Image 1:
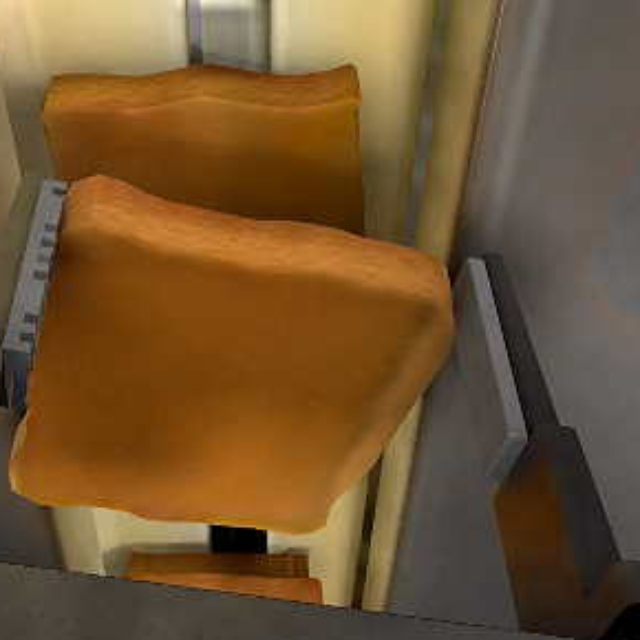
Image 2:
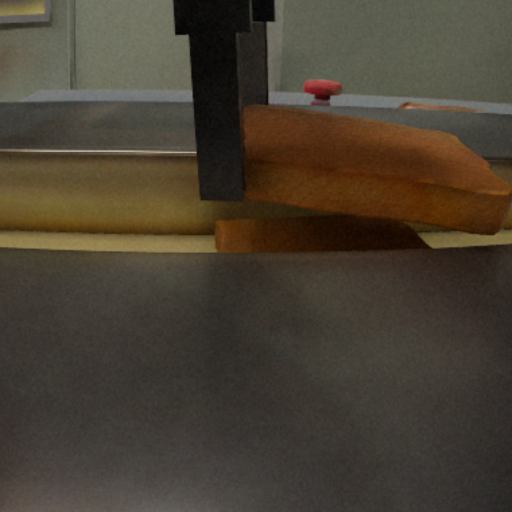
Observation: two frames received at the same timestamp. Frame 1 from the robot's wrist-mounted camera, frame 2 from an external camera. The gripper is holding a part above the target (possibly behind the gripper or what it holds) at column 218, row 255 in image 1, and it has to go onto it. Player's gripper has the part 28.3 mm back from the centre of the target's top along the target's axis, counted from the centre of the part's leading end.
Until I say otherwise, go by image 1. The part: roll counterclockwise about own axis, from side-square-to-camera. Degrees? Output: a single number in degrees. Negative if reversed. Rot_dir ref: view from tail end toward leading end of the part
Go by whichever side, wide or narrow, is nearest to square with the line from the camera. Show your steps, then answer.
Across its leading end, its midline runs from (36, 329) to (383, 397)
Square to the camera, that would run from (35, 352) to (392, 375)
So it's rolled about 12° clockwise
=> -12
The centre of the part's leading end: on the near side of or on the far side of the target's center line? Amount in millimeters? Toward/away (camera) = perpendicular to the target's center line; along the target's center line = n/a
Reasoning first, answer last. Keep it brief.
Image 1: leading end at (214, 364), target at (218, 255)
Image 2: leading end at (354, 176), target at (332, 250)
Let g be the gap along the axis, d the offset away from image 1's camera, and s the offset to the right in image 1
s ≈ 0.0 mm
In image 1 it looks 22.7 mm out along the axis: 0.68 g + 0.74 d = 22.7
In image 2 it looks 4.7 mm across the axis (right is positive): 0.97 d - 0.25 s = 4.7
Solving: g = 28.1 mm, d = 4.8 mm
=> far side, 4.8 mm
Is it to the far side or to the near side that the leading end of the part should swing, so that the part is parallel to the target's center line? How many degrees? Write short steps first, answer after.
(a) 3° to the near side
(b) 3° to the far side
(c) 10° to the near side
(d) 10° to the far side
Leading end at (214, 364)
10 mm back along its center line: (211, 402)
If it were straight, that would be at (213, 401)
The difference has a component of 1.9 px to the far side
At about 3.15 px/mm, that's 1.9 / 3.15 = 0.6 mm
Its tail end leans asin(0.6 / 10) = 3° that way, so its leading end points to the near side
=> b
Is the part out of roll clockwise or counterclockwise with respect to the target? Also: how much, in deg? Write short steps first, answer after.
Across its leading end, its midline runs from (36, 329) to (383, 397)
Matched to the target, that would run from (38, 365) to (395, 362)
So it's rolled about 18° clockwise
=> clockwise, 18°
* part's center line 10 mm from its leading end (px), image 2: (358, 148)
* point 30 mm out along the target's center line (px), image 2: (341, 171)
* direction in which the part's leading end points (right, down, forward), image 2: [-0.09, 0.94, 0.32]
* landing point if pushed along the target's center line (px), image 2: (345, 250)
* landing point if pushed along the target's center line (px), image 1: (217, 270)
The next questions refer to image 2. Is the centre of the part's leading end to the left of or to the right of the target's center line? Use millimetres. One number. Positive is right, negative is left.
4.7
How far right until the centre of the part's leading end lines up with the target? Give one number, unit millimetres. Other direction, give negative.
-4.7
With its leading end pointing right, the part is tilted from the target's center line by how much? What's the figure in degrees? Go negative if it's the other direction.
-4
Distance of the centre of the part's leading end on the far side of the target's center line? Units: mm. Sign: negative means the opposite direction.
1.3
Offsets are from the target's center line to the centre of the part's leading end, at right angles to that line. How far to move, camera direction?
1.3 mm toward the camera.
